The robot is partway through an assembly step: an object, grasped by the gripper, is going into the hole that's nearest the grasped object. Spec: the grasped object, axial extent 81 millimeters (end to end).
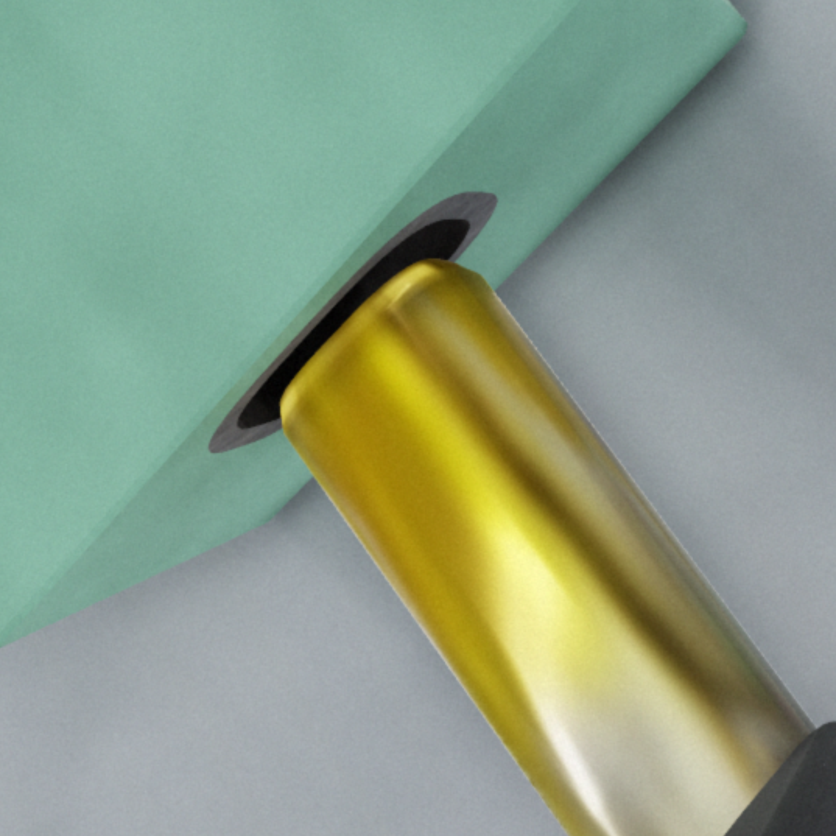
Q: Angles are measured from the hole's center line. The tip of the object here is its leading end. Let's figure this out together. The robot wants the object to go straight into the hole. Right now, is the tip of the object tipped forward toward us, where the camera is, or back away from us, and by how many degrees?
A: Back away from us, 11.6 degrees.
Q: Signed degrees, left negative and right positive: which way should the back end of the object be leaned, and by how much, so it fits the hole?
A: +5.9°
